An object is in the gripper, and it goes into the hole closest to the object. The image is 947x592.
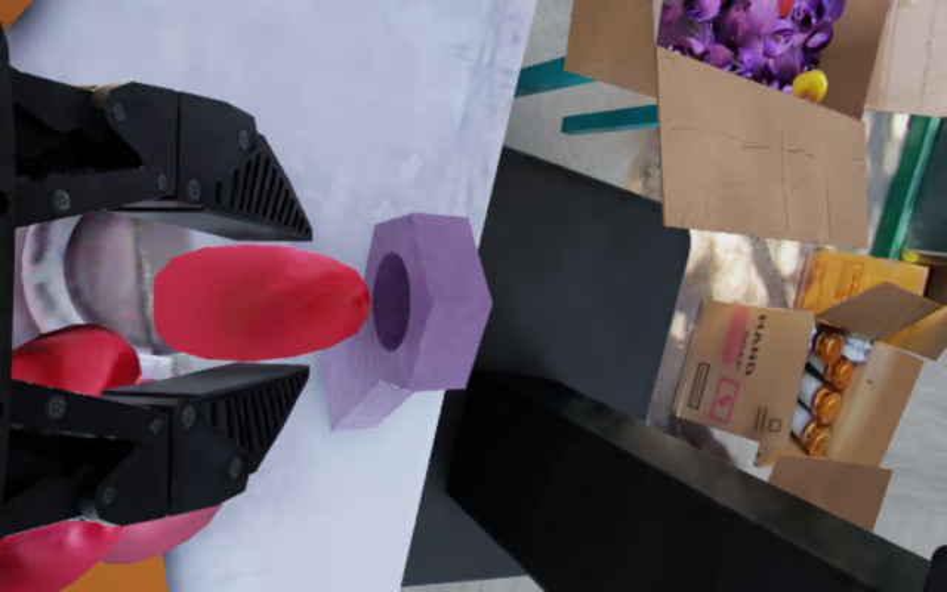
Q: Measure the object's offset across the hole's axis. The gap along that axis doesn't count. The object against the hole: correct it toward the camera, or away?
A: toward the camera
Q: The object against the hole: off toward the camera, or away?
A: away
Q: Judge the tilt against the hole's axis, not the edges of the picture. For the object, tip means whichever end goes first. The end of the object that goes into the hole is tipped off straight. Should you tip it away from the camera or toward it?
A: away
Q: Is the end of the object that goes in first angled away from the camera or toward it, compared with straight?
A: toward
